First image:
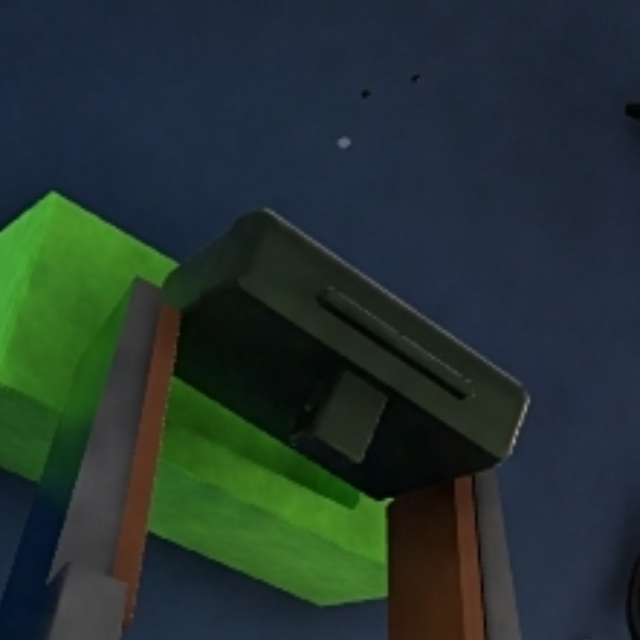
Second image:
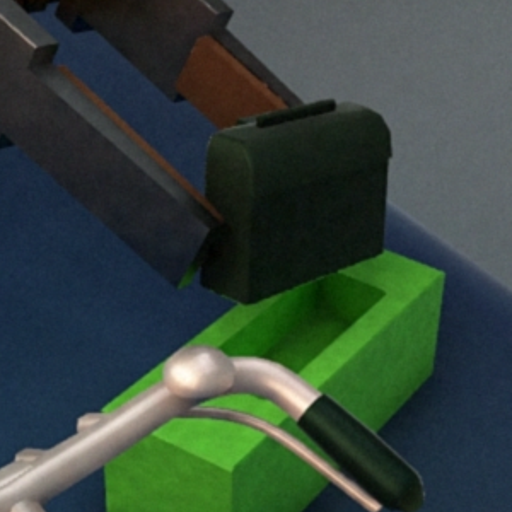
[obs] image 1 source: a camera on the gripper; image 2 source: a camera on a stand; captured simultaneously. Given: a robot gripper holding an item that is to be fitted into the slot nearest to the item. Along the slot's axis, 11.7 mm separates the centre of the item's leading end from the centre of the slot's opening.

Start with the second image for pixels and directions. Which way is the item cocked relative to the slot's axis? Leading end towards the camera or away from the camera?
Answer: Towards
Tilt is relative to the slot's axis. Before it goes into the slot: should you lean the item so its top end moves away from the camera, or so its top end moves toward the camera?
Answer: toward
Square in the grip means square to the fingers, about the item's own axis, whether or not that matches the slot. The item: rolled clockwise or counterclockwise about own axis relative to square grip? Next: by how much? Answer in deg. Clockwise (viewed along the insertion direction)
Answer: 7° clockwise
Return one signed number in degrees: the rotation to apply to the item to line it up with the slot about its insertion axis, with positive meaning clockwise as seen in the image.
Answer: -9
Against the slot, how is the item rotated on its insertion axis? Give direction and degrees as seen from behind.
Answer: Clockwise 9°
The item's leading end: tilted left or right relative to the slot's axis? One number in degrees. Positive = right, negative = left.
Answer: -1
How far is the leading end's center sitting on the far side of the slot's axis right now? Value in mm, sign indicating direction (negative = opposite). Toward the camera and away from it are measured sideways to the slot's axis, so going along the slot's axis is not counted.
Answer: 4.3
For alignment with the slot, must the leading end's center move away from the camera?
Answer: No
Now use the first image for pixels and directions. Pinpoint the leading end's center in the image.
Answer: (277, 390)
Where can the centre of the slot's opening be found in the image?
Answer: (251, 401)
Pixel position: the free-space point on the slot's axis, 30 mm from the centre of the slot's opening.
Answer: (386, 349)
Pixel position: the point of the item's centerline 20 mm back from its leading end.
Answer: (349, 354)
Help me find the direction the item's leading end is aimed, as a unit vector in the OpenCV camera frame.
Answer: [-0.45, 0.17, 0.87]
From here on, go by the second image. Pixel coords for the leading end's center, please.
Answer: (296, 270)
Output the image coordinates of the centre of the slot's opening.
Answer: (295, 328)
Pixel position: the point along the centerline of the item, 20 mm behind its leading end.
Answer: (302, 178)
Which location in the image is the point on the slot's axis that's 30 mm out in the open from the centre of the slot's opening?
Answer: (302, 203)
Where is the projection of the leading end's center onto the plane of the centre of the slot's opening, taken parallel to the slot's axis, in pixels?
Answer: (293, 316)
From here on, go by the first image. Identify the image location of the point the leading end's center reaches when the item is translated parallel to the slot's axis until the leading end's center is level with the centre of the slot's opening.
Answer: (229, 408)
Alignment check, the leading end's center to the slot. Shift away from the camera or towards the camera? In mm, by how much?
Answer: 4.3 mm away
